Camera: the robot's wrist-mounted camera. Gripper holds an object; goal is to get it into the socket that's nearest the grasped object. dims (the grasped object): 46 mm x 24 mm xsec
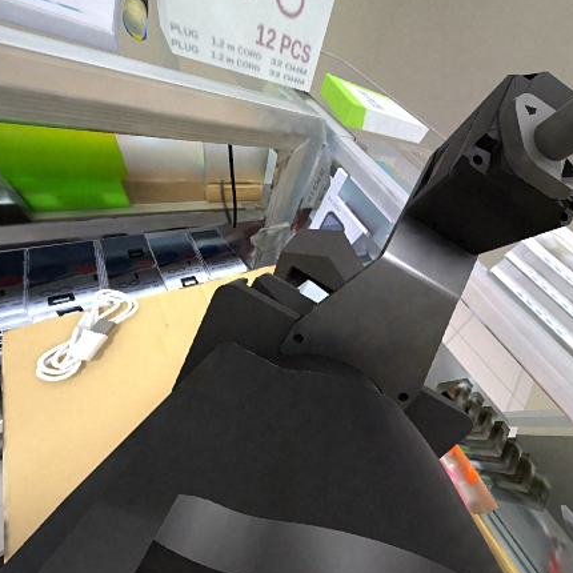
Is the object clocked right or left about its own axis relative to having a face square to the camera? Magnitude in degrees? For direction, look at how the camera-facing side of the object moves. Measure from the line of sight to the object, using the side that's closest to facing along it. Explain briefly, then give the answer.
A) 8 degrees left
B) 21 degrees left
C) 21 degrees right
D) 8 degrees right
Across its leading end, its midline runs from [303, 282] to [339, 309]
Square to the camera, that would run from [300, 286] to [343, 306]
So it's rolled about 21° right
Answer: C

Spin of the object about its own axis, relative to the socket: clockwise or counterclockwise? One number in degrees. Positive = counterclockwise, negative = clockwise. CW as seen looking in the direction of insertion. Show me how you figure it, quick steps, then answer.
Across its leading end, its midline runs from [303, 282] to [339, 309]
Matched to the socket, that would run from [301, 284] to [341, 307]
So it's rolled about 13° clockwise
Answer: -13

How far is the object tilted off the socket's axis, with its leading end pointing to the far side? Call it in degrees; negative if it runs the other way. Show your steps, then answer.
If it were straight, the object would be seen about 49° from end-on
It's seen about 59° from end-on
Its tail end leans 59 - 49 = 10° to the far side, so its leading end points to the near side
Answer: -10

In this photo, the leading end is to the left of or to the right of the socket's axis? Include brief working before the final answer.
Leading end at [321, 296], socket at [309, 287]
Gap along the axis ≈ 4.6 mm
Pushed straight in, it lands at [323, 293]
Its miss has a component of 15.1 px right
Scale that way ≈ 1.01 px/mm
Offset = 15.1 / 1.01 = 15.0 mm
Answer: right

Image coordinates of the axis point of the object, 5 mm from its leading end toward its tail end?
[319, 300]

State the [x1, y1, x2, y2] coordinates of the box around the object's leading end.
[298, 278, 346, 311]

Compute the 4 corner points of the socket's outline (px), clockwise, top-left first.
[290, 264], [338, 292], [325, 308], [282, 283]

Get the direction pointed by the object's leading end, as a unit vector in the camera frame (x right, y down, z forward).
[0.42, -0.79, 0.45]
